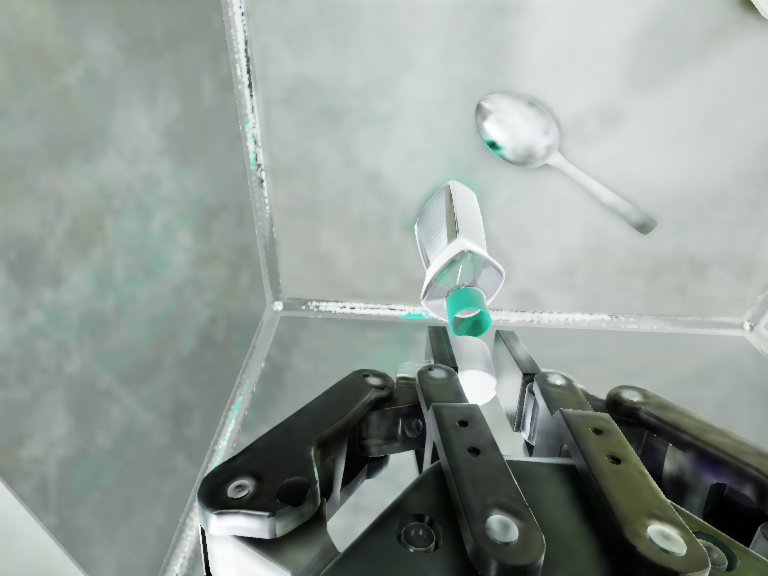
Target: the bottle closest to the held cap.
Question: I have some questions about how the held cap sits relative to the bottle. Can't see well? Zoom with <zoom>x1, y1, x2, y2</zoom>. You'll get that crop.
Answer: <zoom>340, 210, 530, 400</zoom>
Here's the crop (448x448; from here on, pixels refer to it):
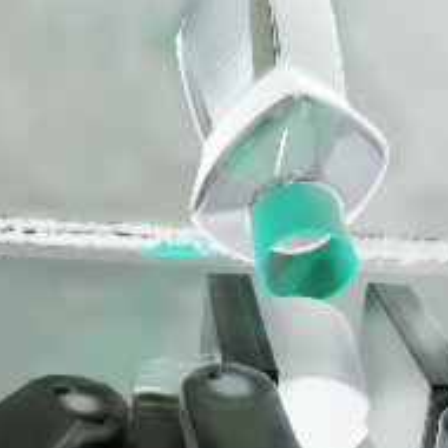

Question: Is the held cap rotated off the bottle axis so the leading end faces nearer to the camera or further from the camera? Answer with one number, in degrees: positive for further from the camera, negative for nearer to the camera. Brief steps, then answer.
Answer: Leading end at (285, 343)
10 mm back along its center line: (294, 387)
If it were straight, that would be at (293, 386)
The difference has a component of 1.5 px further from the camera
At about 4.08 px/mm, that's 1.5 / 4.08 = 0.4 mm
Its tail end leans asin(0.4 / 10) = 2° that way, so its leading end points nearer to the camera
Final answer: -2

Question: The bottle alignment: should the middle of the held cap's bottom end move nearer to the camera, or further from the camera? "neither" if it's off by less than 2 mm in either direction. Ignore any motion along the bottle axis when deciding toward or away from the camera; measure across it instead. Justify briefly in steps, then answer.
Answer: Leading end at (285, 343), bottle at (306, 268)
Gap along the axis ≈ 27.2 mm
Pushed straight on, it lands at (267, 245)
Its miss has a component of 29.7 px nearer to the camera
Scale that way ≈ 3.79 px/mm
Offset = 29.7 / 3.79 = 7.8 mm
Final answer: further

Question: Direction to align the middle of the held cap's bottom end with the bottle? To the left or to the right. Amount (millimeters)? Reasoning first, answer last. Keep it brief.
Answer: Leading end at (285, 343), bottle at (306, 268)
Gap along the axis ≈ 27.2 mm
Pushed straight on, it lands at (267, 245)
Its miss has a component of 34.1 px to the left
Scale that way ≈ 5.06 px/mm
Offset = 34.1 / 5.06 = 6.7 mm
Final answer: 6.7 mm right
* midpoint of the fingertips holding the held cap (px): (297, 341)
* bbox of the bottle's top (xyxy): [256, 229, 357, 304]
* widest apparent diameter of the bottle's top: 101 px
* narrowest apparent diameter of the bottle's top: 75 px
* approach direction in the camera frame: [0.01, -0.59, 0.81]
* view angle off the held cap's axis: 48°
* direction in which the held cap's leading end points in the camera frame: [-0.01, -0.61, 0.79]
